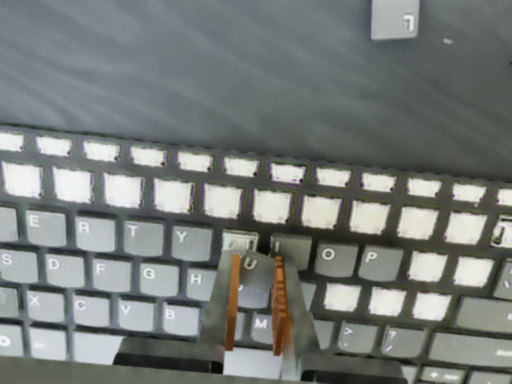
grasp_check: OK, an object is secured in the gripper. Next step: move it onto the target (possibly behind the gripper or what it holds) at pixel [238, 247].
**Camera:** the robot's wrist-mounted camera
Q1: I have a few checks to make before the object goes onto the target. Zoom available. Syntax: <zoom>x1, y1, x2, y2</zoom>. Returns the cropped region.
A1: <zoom>180, 210, 300, 330</zoom>
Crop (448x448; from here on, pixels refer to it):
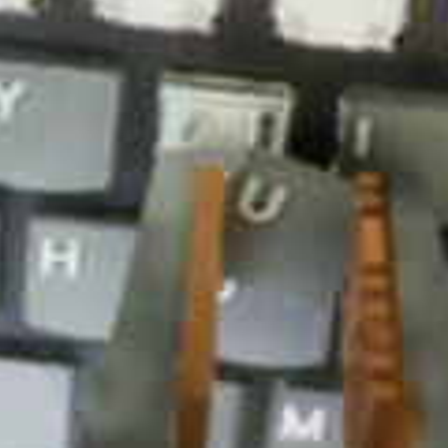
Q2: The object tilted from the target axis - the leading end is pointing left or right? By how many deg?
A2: left, 1°
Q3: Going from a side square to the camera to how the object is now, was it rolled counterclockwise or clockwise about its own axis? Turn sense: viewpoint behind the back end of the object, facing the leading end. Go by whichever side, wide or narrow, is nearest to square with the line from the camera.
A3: clockwise
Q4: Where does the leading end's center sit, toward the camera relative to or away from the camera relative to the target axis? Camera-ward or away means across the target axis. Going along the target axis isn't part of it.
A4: away
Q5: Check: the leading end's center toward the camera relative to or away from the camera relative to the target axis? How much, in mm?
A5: away, 5 mm
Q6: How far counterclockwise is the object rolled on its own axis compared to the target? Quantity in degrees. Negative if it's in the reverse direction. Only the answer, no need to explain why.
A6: -18
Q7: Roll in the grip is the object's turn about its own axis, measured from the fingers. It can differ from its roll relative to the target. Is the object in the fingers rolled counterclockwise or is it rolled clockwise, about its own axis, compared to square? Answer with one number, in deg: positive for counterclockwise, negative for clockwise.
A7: -18
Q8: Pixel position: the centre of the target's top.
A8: (219, 138)
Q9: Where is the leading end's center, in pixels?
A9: (286, 226)
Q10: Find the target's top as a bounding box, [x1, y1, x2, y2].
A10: [149, 76, 291, 198]
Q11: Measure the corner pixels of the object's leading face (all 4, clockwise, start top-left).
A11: (248, 141), (385, 194), (323, 308), (189, 257)
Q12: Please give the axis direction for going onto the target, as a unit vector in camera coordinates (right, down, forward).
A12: [0.01, -0.41, 0.91]
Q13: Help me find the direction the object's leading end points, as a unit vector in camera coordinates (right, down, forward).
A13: [0.00, -0.41, 0.91]
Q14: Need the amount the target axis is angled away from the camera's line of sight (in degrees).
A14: 31°
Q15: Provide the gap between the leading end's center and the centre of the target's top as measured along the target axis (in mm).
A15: 8 mm
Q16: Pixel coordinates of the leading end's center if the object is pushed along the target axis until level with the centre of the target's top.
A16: (287, 186)
